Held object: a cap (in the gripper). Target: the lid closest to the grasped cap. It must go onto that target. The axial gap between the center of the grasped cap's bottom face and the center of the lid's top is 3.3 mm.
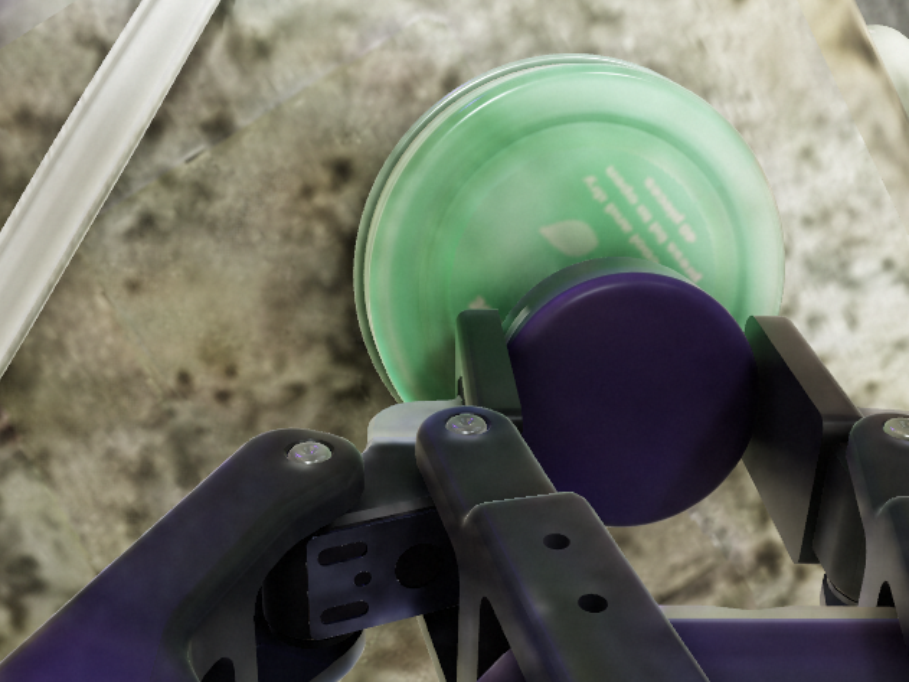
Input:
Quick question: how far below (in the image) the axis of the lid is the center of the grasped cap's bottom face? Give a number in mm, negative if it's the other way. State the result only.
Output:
14.4
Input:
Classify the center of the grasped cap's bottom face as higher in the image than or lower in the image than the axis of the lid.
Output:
Lower
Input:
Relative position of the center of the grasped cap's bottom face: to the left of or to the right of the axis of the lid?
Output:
Right
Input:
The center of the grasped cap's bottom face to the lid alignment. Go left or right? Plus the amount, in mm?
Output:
Left, 3.4 mm
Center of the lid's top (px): (586,286)
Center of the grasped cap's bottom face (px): (609,377)
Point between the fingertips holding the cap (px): (615,366)
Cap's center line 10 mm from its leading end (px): (623,397)
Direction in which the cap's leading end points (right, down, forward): [-0.06, -0.26, 0.96]
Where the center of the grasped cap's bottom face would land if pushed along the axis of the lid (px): (603,372)
